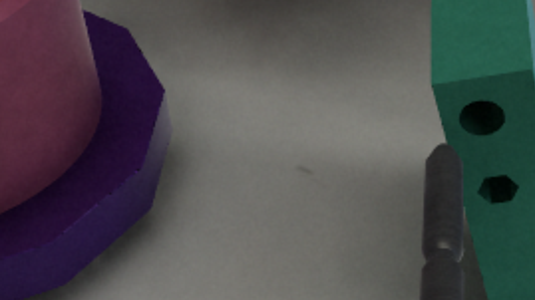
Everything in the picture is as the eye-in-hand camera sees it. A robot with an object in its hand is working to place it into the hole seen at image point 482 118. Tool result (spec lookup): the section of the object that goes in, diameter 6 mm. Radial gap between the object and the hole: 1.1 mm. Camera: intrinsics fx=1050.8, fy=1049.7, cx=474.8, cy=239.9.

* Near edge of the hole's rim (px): [481, 100]
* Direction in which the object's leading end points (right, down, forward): [-0.01, -0.65, 0.76]
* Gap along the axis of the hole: 17 mm
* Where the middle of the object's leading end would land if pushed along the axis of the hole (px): [443, 85]
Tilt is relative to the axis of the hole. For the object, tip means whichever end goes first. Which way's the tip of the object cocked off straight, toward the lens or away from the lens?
Away
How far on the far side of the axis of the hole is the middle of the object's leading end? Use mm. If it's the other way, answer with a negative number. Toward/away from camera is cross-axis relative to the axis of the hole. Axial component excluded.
-8
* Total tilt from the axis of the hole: 7°
